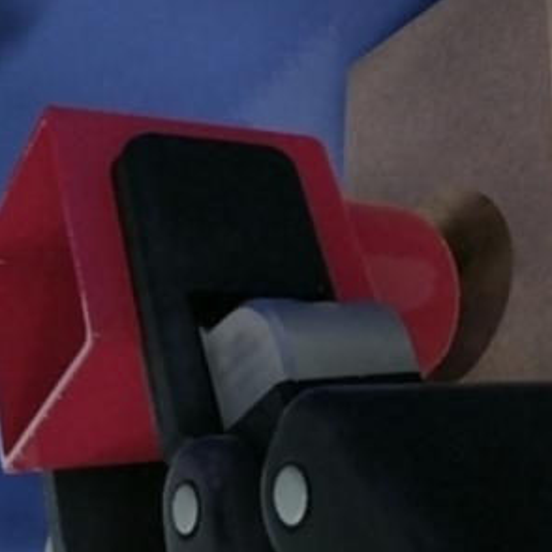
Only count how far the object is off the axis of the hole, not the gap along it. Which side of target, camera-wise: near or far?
Near.
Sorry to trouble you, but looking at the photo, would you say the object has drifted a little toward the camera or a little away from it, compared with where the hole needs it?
toward
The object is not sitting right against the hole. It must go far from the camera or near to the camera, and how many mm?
Far from the camera, by 0.8 mm.
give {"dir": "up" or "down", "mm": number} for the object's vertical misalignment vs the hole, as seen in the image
{"dir": "down", "mm": 2.2}
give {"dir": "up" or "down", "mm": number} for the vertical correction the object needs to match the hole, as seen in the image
{"dir": "up", "mm": 2.2}
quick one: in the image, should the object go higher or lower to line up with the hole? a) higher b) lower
a
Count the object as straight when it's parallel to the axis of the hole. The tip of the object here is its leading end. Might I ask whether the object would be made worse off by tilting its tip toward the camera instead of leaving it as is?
No
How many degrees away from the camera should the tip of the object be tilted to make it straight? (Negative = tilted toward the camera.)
-3.1°
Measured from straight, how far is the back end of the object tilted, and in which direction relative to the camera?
3.1°, toward the camera
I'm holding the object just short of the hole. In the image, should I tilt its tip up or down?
Down
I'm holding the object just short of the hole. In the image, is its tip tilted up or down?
Up
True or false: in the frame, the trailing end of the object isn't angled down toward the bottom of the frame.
False
